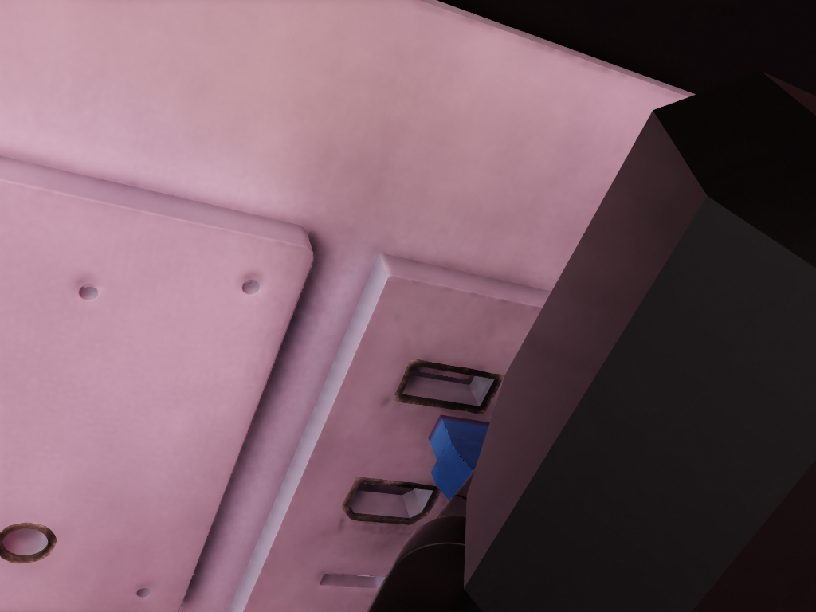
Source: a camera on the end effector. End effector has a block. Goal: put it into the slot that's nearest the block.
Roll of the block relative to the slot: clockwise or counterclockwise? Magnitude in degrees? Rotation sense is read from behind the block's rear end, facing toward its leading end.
Clockwise, 1 degree
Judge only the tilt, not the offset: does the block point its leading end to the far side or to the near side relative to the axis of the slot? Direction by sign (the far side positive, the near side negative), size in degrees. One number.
0
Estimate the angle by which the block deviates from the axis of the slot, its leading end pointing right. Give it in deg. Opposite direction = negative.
0
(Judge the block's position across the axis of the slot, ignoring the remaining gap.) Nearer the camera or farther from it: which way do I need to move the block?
Farther from it.
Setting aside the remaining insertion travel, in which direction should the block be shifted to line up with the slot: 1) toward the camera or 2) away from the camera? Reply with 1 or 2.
2
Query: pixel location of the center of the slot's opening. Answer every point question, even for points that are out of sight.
(449, 387)
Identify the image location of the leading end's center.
(472, 432)
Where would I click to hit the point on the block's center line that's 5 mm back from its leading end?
(479, 448)
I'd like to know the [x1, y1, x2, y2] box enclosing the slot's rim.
[400, 365, 496, 408]
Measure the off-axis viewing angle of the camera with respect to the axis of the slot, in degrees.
43 degrees
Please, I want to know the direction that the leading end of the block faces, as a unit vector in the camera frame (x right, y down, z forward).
[-0.25, -0.56, 0.79]
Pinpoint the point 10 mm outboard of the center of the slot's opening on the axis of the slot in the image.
(462, 416)
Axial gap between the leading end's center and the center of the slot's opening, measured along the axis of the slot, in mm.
17.4 mm
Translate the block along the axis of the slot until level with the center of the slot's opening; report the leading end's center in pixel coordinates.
(449, 380)
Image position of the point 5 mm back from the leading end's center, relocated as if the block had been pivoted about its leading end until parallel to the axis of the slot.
(479, 448)
